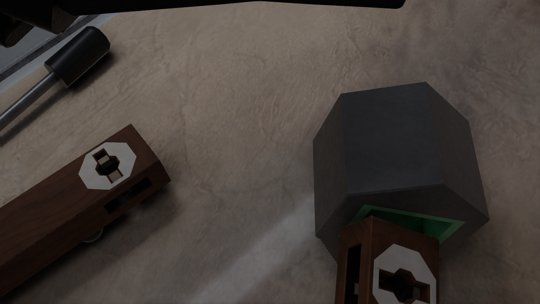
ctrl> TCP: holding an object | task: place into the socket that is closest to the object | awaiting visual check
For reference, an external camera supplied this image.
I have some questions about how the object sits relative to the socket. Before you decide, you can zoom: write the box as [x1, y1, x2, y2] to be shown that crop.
[280, 64, 520, 304]
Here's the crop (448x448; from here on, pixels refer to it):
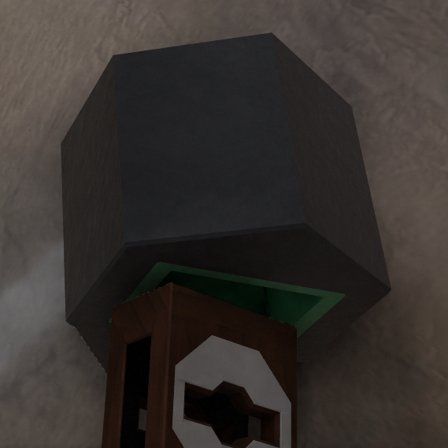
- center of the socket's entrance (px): [224, 308]
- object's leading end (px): [204, 316]
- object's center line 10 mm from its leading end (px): [201, 375]
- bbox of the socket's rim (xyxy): [128, 270, 324, 343]
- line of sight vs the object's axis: 69°
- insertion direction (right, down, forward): [0.02, -0.81, 0.58]
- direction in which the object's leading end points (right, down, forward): [0.13, -0.88, 0.46]
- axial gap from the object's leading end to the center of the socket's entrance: 4 mm
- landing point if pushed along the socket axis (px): [201, 295]
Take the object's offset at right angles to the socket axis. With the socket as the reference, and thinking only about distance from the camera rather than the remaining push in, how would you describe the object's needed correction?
Further from the camera
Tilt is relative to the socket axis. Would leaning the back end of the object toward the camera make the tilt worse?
No
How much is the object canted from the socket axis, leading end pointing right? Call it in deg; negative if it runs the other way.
+8
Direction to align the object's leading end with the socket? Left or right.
right
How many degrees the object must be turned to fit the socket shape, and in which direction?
14° counterclockwise
